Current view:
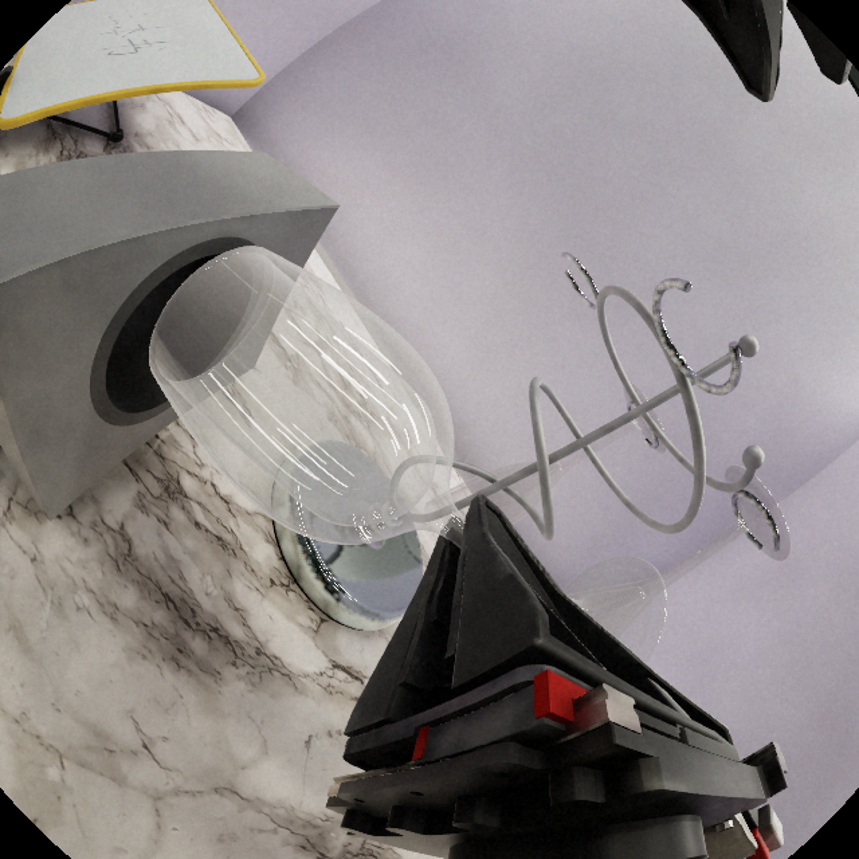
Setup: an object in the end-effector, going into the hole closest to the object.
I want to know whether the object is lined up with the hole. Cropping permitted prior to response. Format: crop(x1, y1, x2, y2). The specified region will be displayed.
crop(10, 60, 530, 580)
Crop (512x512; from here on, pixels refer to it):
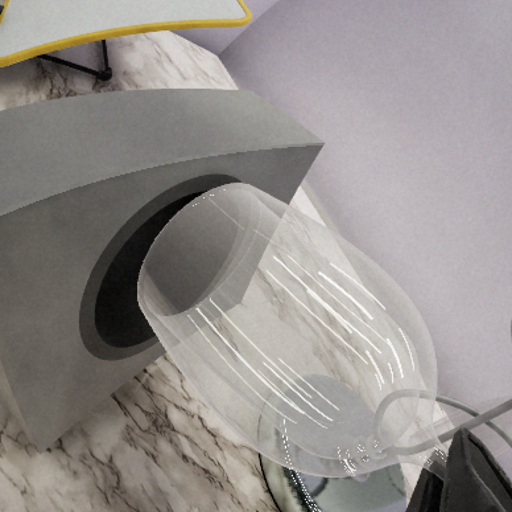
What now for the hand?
Swing the object's back end 3 degrees away from the camera, pivoting on its leading end. Shift the object 13 mm down in the image and 4 mm away from the camera. Then push it straight in.
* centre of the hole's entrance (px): (171,273)
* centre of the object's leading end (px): (203,254)
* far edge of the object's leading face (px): (226,280)
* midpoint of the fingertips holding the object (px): (473,467)
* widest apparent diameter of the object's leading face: 169 px
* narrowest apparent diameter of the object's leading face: 84 px
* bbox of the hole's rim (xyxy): [94, 190, 239, 347]
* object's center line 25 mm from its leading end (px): (249,297)
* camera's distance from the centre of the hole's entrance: 14.8 cm
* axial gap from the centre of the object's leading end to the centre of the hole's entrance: 7 mm
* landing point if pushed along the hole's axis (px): (191,243)
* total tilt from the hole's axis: 3 degrees
